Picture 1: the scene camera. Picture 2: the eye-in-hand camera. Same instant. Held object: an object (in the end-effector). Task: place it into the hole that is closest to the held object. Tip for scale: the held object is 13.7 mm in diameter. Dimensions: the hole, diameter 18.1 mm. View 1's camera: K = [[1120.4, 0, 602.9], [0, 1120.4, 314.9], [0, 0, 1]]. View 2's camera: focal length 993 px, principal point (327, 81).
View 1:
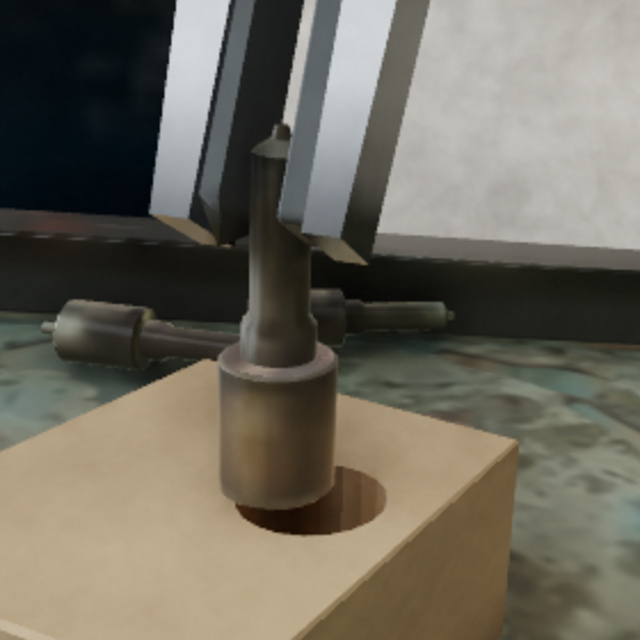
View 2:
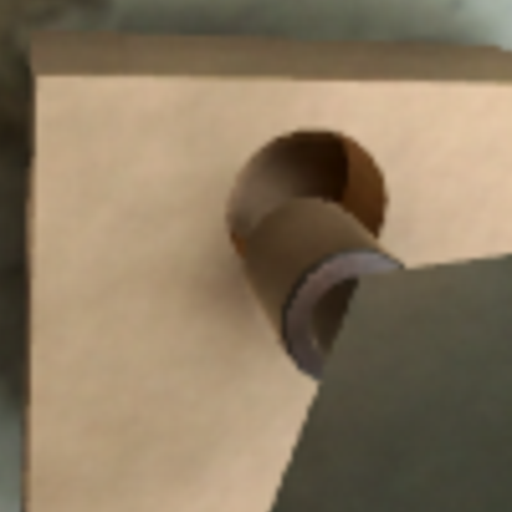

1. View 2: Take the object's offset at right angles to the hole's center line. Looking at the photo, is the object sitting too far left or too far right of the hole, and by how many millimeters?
Too far left, 0.7 mm

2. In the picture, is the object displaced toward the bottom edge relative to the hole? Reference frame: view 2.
Yes

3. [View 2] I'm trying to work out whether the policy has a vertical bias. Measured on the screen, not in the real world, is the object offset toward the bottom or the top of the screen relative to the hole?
Bottom
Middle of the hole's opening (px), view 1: (312, 497)
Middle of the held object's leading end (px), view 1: (277, 483)
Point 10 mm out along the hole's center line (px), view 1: (314, 423)
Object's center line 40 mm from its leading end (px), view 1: (281, 169)
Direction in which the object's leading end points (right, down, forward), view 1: [-0.11, 0.94, 0.33]
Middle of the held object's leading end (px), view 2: (303, 257)
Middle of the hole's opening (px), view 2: (308, 209)
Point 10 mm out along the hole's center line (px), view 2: (335, 239)
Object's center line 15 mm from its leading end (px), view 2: (346, 310)
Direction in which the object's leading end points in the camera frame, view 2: [-0.29, -0.17, 0.94]
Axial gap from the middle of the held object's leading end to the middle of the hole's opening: 0.3 mm
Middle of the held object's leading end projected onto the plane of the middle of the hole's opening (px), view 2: (302, 256)
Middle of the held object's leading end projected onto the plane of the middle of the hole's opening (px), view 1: (277, 485)

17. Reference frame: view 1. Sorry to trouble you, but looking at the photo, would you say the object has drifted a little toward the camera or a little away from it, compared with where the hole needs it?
away

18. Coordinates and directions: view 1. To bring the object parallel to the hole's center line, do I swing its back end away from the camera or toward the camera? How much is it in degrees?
Away, 1°

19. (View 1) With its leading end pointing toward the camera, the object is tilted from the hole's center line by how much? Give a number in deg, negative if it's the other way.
-1
